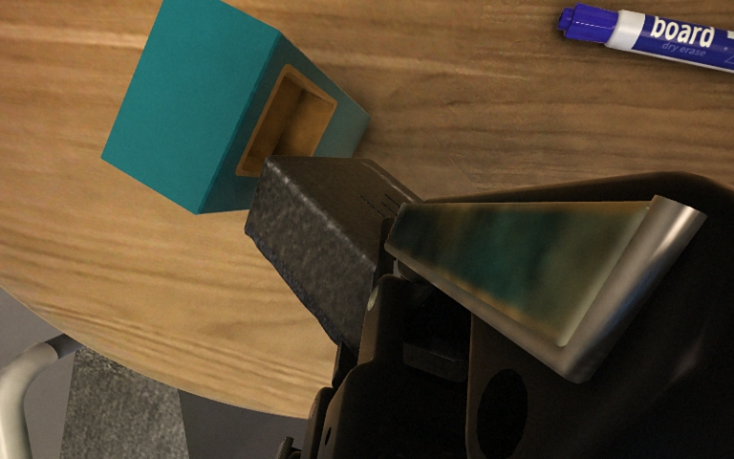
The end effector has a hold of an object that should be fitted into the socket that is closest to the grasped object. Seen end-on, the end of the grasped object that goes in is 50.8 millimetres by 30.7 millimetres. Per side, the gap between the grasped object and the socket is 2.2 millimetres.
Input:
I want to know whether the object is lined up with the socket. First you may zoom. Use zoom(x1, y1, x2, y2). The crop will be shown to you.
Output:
zoom(50, 0, 430, 380)
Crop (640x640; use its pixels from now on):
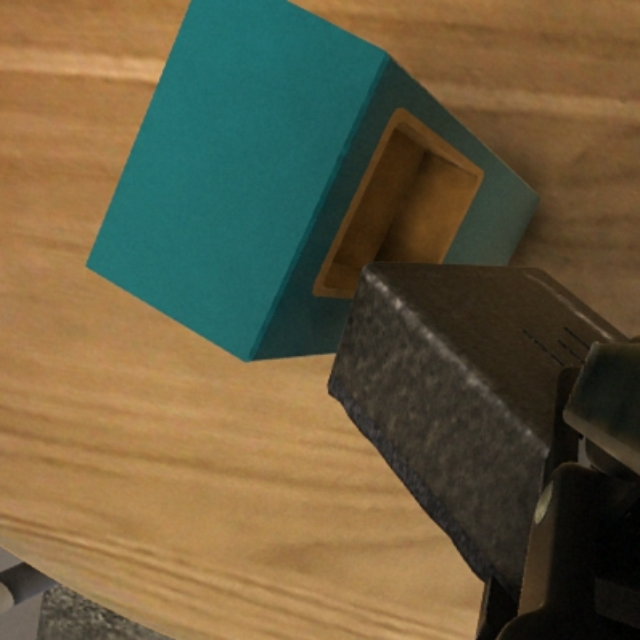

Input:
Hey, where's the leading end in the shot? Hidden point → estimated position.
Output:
(437,320)

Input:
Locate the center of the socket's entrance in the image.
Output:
(411,224)

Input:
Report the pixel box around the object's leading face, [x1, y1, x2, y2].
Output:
[321, 256, 537, 384]

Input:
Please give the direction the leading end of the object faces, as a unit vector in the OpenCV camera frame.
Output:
[-0.63, -0.59, 0.51]

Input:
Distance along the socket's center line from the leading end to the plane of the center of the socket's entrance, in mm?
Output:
16.3 mm

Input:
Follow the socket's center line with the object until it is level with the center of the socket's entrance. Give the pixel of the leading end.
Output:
(375,285)

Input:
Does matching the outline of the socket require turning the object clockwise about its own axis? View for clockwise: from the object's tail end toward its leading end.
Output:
yes

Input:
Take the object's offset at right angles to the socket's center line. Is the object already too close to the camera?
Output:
Yes

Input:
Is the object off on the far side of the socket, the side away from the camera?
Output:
No

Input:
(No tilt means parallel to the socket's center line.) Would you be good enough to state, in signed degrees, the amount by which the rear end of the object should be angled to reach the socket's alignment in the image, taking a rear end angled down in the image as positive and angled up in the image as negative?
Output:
-10°

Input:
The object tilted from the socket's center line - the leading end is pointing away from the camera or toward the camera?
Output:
away

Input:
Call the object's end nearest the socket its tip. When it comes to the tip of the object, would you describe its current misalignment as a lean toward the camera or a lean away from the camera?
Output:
Away
